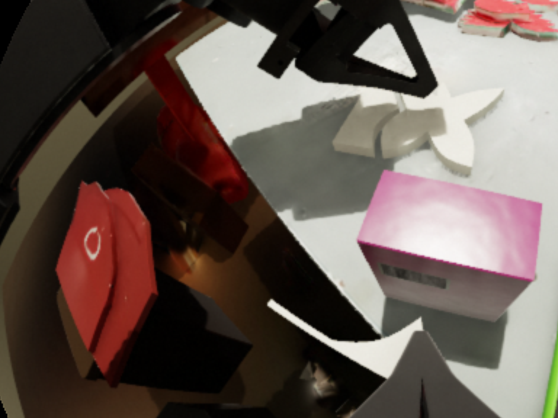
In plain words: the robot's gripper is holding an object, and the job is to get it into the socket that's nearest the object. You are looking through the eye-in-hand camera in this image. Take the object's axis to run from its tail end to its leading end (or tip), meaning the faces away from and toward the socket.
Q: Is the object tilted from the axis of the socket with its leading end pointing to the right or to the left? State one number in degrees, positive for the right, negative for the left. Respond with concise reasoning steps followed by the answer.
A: Leading end at x=421, y=319
10 mm back along its center line: x=409, y=342
If it were straight, that would be at x=414, y=344
The difference has a component of 5.8 px to the left
At about 2.67 px/mm, that's 5.8 / 2.67 = 2.2 mm
Its tail end leans asin(2.2 / 10) = 13° that way, so its leading end points to the right
Answer: +13
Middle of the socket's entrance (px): x=413, y=276
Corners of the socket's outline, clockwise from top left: x=379, y=263, x=446, y=279, x=445, y=289, x=384, y=274
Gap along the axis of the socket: 15.4 mm
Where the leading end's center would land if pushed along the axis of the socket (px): x=430, y=283
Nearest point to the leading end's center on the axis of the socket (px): x=403, y=314
